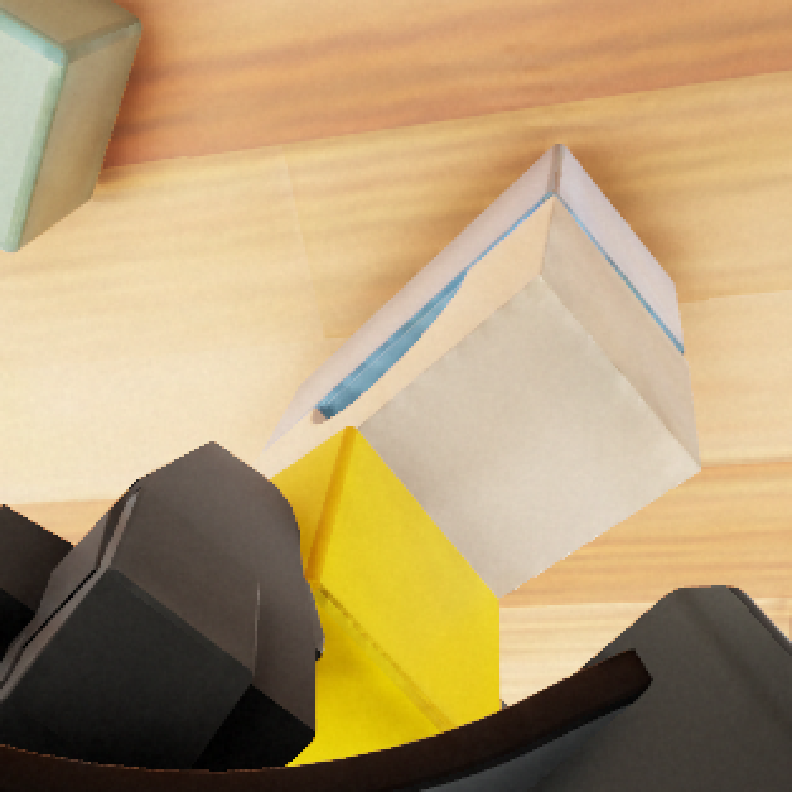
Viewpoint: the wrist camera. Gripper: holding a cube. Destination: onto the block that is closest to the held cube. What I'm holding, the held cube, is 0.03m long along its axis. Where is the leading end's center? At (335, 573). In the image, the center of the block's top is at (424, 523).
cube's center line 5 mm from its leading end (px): (329, 598)
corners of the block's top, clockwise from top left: (189, 568), (539, 273), (705, 470), (343, 699)
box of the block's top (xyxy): [189, 273, 705, 699]
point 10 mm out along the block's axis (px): (411, 569)
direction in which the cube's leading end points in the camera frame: [0.07, -0.60, 0.80]
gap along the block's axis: 12 mm
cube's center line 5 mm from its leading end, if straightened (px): (325, 599)
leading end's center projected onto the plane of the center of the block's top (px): (356, 517)
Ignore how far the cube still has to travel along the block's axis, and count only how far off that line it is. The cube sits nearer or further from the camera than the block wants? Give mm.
Further, 2 mm.
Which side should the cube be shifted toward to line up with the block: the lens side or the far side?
the lens side
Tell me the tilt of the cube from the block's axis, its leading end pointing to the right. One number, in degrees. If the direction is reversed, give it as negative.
-5
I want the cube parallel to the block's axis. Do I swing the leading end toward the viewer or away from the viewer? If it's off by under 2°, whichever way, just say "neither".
toward
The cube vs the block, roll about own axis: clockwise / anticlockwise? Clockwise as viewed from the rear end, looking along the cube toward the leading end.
clockwise
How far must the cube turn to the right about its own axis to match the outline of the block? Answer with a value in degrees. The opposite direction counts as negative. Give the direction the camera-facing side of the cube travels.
-7
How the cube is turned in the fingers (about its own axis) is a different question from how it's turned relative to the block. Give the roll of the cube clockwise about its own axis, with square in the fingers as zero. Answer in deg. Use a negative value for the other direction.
8
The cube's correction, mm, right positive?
8 mm
